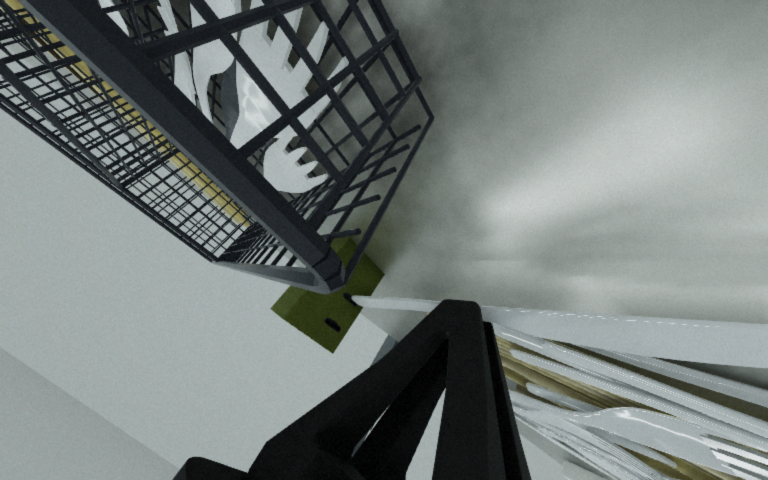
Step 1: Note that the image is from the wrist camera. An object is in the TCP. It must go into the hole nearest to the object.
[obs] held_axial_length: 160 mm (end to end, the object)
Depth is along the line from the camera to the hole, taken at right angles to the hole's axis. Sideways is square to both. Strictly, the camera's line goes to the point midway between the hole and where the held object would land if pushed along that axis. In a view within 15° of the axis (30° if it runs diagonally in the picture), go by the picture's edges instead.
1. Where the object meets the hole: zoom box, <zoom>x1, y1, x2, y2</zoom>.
<zoom>320, 260, 420, 360</zoom>
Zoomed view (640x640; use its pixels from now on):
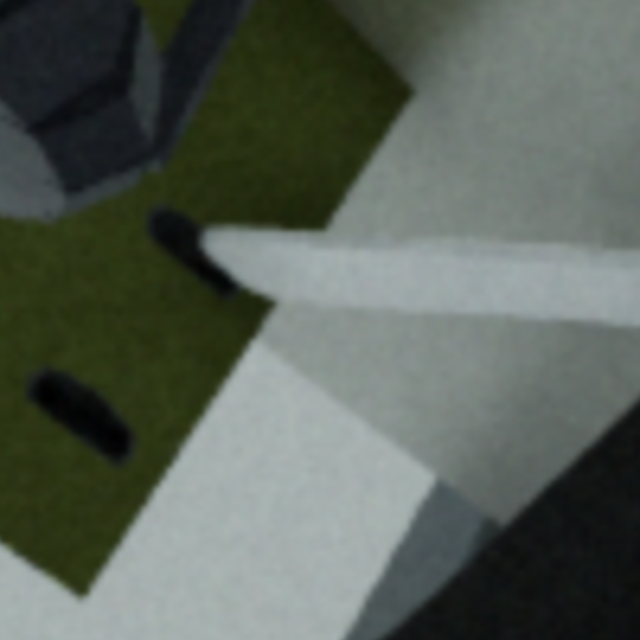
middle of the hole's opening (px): (198, 250)
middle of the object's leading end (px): (225, 260)
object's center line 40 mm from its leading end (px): (522, 297)
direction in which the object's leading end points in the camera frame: [-0.68, 0.12, 0.72]
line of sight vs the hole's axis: 32°
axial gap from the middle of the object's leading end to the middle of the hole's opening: 6.0 mm
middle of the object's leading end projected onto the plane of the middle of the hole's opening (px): (194, 251)
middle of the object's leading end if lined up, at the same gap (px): (229, 260)
